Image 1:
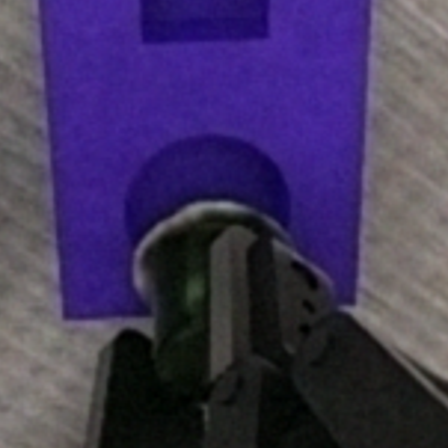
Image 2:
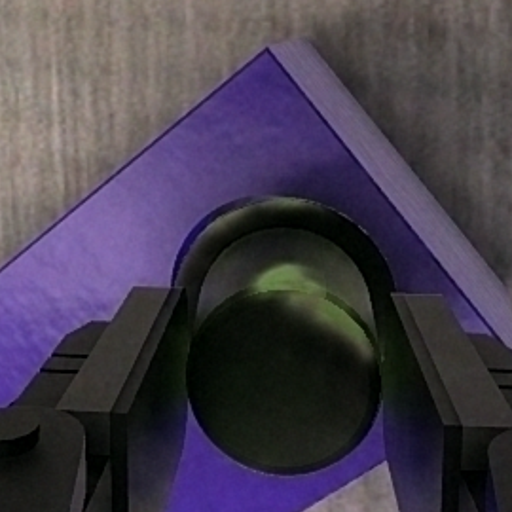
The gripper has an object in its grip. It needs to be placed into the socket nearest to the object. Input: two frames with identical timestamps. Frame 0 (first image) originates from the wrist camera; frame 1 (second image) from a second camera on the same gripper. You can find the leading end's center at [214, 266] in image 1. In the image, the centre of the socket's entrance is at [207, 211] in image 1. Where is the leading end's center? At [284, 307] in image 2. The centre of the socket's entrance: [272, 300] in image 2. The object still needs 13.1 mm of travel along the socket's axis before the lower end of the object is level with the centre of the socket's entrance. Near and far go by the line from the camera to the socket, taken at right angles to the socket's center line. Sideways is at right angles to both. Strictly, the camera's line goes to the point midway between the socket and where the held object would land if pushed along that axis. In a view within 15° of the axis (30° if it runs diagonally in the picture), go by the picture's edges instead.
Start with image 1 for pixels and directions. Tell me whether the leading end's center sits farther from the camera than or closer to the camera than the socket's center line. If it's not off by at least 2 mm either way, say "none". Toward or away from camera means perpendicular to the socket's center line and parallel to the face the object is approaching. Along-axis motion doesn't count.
farther
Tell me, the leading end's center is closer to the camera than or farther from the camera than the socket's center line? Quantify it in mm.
farther, 6.0 mm
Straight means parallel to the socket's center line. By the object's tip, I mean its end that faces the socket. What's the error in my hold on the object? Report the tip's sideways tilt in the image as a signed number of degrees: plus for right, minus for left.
5°
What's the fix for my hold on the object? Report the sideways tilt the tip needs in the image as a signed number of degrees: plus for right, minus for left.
-5°
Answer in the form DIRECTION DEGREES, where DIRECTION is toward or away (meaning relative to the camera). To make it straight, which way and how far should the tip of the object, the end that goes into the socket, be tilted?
away 10
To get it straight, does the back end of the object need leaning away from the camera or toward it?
Toward the camera
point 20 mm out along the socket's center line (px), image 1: [215, 258]
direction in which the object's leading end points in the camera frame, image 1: [0.01, -0.52, 0.85]
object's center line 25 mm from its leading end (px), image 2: [284, 373]
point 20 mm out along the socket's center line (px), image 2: [246, 349]
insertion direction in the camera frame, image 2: [0.24, -0.13, 0.96]
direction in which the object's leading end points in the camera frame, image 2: [0.06, -0.07, 1.00]
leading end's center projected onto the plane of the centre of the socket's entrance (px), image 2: [298, 278]
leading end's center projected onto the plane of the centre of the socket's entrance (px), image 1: [209, 236]
